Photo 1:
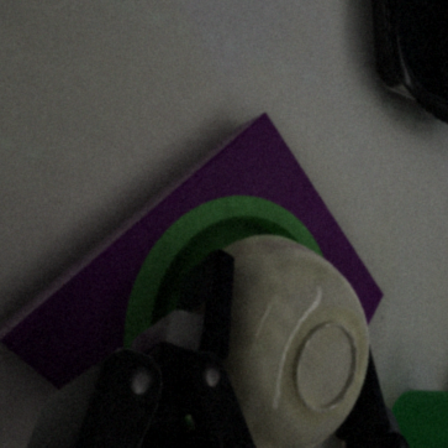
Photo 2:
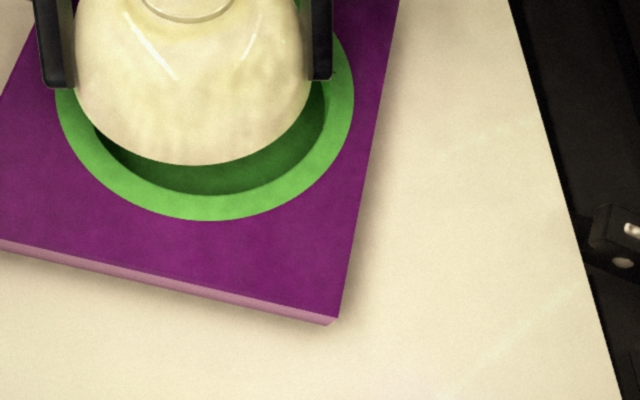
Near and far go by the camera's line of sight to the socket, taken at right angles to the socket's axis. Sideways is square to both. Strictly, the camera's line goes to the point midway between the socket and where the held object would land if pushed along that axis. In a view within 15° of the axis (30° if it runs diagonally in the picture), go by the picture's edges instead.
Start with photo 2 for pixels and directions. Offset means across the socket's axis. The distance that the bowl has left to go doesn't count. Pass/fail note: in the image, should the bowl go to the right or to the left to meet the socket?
To the right
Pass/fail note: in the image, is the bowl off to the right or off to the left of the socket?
Off to the left
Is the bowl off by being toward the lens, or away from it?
Away from the lens, 4 mm.
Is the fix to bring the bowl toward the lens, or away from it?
Toward the lens, 4 mm.
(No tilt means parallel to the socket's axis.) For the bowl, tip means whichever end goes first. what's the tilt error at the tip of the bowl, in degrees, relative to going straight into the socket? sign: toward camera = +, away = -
+6°
